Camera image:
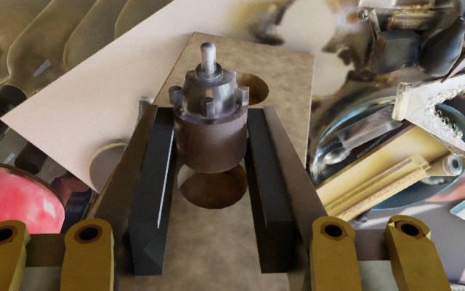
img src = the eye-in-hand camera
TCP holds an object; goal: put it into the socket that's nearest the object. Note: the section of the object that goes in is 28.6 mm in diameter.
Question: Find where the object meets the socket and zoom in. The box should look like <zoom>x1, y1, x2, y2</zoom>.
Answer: <zoom>50, 0, 330, 280</zoom>
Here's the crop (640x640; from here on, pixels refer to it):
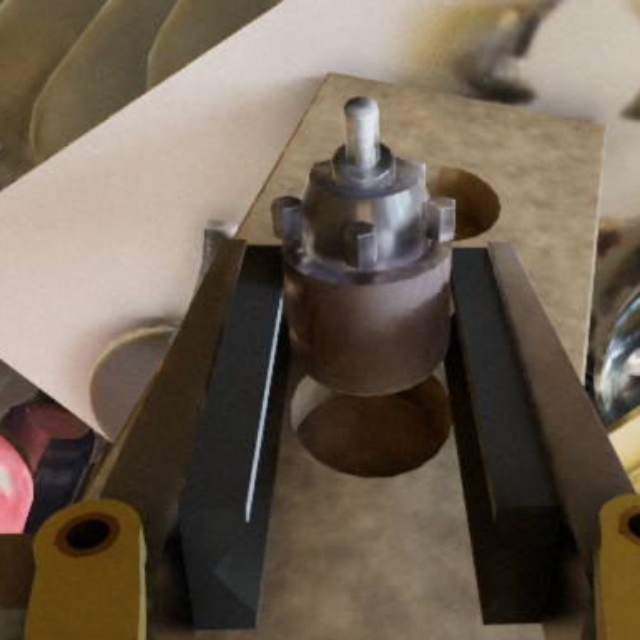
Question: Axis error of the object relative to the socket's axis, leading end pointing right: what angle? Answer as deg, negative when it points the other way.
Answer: 5.3
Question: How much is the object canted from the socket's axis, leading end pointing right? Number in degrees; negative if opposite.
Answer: 5.3
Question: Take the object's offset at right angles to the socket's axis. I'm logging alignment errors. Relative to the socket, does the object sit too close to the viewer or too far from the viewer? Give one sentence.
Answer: It sits too far from the viewer.
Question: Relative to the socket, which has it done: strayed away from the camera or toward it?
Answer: away
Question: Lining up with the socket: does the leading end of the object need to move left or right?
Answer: right
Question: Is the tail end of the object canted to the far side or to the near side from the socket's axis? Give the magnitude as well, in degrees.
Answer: far side, 11.7 deg
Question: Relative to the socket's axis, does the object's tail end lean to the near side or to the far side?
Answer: far side
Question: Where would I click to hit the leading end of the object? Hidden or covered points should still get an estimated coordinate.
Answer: (370, 352)
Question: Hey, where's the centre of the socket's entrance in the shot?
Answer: (372, 410)
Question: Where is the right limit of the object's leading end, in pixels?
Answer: (445, 352)
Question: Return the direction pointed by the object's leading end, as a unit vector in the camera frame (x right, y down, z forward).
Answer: [0.00, 0.83, 0.56]
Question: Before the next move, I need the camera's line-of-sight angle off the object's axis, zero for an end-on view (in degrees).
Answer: 54.5 deg
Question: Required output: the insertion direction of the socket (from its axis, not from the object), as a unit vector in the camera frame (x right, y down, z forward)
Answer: [-0.09, 0.69, 0.72]
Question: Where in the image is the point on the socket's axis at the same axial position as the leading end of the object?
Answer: (374, 389)
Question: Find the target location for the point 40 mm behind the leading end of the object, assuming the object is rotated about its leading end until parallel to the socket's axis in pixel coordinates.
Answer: (384, 174)
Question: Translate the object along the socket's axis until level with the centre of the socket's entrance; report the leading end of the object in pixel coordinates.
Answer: (369, 372)
